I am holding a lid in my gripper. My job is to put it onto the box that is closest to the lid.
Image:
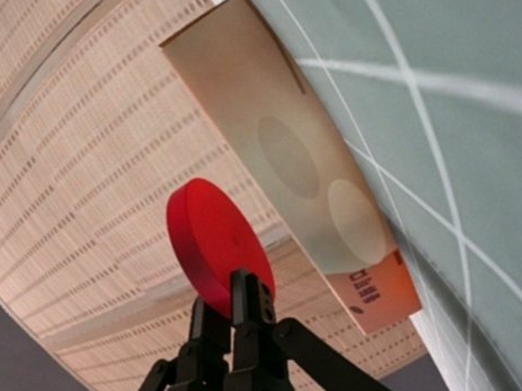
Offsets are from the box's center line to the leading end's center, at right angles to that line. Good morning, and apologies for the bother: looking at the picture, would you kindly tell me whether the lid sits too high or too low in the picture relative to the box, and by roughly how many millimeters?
Too low, by 5.9 mm

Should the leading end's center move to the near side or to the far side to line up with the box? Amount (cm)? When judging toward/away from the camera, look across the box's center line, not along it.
Hard to tell from this view: probably between 0.40 cm to the near side and 1.90 cm to the far side. I'd look again from closer, or from another side.

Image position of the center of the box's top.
(283, 202)

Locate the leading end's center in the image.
(235, 241)

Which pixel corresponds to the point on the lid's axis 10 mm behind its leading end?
(223, 248)

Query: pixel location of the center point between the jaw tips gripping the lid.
(231, 294)

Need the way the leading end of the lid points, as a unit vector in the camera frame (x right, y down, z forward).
[0.82, -0.54, -0.18]

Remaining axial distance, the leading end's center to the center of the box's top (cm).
3.75 cm

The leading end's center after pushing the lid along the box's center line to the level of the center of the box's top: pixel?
(286, 212)

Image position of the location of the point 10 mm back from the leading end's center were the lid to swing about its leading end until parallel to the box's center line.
(223, 248)

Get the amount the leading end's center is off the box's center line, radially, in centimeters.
1.31

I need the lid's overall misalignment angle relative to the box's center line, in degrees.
0
